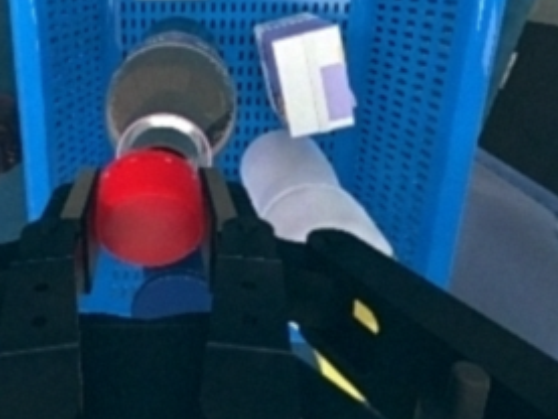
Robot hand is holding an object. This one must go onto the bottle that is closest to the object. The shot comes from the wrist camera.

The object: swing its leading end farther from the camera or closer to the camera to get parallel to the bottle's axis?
farther

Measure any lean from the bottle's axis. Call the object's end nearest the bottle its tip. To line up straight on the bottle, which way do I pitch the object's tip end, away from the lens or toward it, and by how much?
Away from the lens, 14°

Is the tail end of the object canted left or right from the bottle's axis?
right

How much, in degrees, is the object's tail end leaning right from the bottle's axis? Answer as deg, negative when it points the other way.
7

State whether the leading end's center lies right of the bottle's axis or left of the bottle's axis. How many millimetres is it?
2.8 mm left

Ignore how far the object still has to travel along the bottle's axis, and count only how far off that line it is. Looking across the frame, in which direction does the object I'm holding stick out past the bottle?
To the left.

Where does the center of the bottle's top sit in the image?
(161, 178)

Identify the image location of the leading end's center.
(149, 191)

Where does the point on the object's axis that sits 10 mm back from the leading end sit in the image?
(149, 214)

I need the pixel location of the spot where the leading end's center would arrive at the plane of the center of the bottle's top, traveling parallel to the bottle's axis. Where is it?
(152, 179)
